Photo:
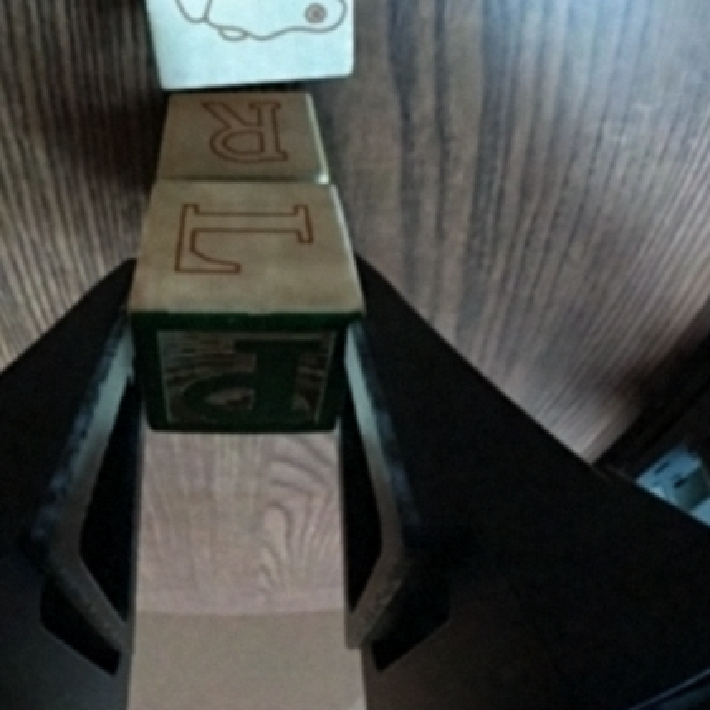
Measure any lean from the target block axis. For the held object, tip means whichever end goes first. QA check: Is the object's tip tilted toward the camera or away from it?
The tip is tilted 5° away from the camera.

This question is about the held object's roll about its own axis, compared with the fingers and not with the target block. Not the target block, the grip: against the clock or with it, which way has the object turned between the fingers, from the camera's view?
with

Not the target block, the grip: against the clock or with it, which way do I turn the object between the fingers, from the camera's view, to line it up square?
against

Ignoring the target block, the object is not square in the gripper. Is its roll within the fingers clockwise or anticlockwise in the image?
Clockwise

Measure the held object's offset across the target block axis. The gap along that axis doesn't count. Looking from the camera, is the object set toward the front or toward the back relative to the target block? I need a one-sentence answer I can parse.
It is set toward the front.

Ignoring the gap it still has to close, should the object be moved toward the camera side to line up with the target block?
No

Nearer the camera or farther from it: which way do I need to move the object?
Farther from it.
